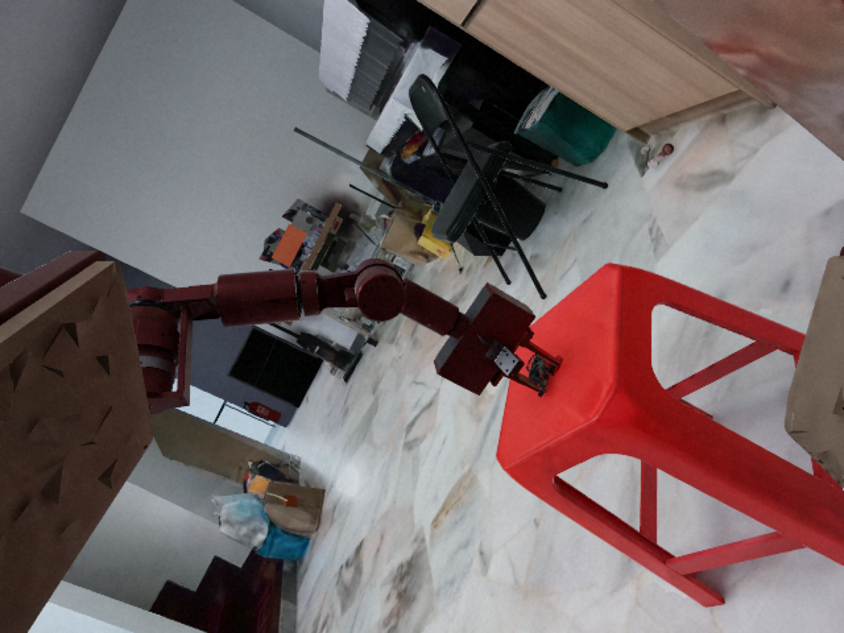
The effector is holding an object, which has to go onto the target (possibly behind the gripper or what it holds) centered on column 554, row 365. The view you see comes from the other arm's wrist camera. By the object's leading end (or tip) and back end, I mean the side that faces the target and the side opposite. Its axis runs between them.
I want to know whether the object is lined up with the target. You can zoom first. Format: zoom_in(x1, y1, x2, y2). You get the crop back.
zoom_in(310, 160, 730, 580)
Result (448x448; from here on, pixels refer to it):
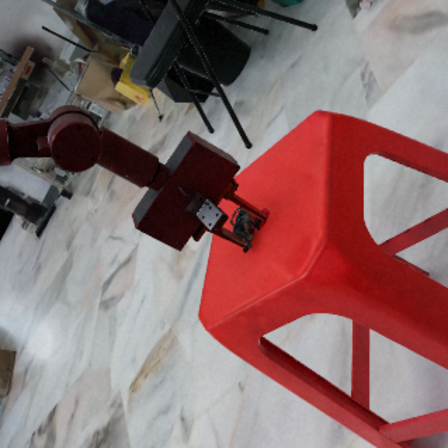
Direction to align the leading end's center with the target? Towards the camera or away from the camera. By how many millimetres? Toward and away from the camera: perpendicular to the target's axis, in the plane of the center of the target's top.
Unclear from this view: somewhere between 21.0 mm towards and 2.0 mm towards. A closer look or another angle would help.
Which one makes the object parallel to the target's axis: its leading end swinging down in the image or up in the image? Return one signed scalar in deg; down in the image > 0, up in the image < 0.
-2
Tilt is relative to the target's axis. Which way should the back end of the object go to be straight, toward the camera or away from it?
Away from the camera, by 3°.
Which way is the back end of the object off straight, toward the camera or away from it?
Toward the camera, by 3°.
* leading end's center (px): (248, 225)
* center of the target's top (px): (261, 219)
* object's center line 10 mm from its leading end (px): (242, 222)
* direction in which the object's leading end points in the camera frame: [0.84, 0.47, 0.27]
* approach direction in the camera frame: [0.87, 0.45, 0.22]
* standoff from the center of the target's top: 6.1 mm
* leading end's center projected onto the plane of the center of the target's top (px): (251, 227)
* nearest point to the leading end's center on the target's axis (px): (257, 217)
